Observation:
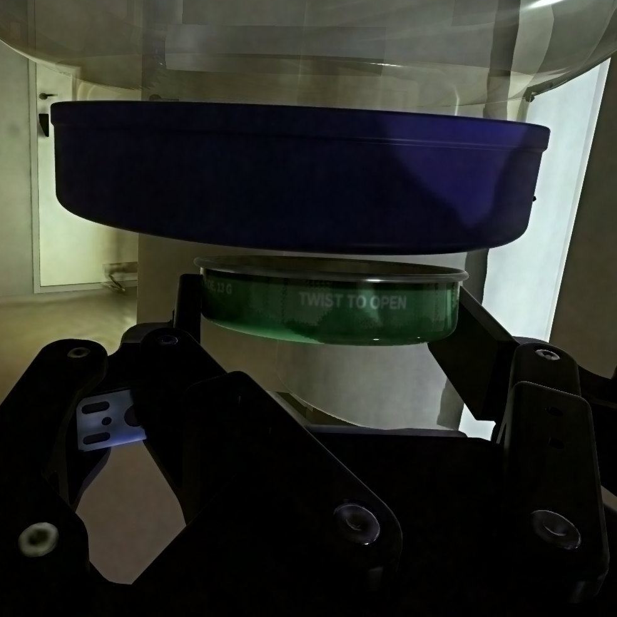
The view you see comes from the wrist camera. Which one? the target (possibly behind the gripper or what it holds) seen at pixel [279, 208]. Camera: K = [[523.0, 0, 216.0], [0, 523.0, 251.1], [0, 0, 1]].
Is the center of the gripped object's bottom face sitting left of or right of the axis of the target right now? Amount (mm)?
right, 13.4 mm
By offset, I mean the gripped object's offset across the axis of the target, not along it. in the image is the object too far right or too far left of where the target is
too far right
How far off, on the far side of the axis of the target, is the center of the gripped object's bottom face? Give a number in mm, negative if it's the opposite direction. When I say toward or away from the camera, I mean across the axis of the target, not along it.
8.7
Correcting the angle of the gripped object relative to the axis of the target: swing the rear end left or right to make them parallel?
left
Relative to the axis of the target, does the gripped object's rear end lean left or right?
right
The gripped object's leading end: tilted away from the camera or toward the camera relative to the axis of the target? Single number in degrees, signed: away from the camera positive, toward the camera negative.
10
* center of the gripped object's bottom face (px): (324, 262)
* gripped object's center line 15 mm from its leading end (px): (321, 314)
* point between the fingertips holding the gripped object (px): (311, 299)
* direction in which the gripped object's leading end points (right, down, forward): [0.04, -1.00, -0.04]
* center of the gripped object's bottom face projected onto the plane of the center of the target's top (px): (329, 208)
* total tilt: 10°
